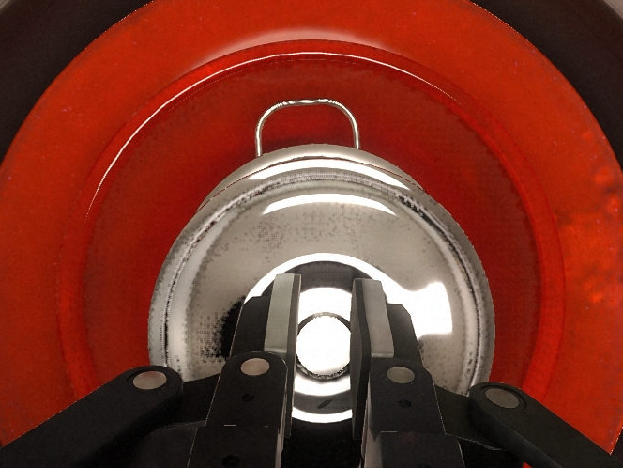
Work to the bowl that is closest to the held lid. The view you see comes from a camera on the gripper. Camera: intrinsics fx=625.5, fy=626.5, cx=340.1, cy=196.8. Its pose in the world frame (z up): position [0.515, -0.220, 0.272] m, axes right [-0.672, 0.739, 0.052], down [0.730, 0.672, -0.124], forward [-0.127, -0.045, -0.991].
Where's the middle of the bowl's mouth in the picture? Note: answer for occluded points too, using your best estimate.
(317, 285)
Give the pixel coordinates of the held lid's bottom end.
(323, 331)
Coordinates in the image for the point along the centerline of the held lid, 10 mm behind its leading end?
(324, 339)
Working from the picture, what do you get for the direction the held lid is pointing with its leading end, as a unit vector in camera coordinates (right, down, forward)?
[-0.05, 0.01, 1.00]
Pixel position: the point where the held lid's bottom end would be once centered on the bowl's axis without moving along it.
(318, 286)
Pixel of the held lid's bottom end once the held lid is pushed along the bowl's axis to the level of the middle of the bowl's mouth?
(321, 325)
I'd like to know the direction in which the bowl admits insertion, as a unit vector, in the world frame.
[0.00, 0.00, -1.00]
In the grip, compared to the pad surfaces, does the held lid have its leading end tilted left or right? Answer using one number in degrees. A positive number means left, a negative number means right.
0
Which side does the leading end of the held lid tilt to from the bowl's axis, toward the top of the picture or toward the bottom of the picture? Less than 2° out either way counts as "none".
Up
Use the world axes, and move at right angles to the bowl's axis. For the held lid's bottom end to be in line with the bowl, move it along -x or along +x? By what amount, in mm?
8 mm -x
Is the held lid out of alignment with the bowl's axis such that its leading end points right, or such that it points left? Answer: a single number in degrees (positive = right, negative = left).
0
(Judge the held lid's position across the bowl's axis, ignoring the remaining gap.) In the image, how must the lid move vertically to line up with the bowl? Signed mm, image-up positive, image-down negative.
+12 mm
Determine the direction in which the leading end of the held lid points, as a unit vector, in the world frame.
[-0.09, -0.07, -0.99]
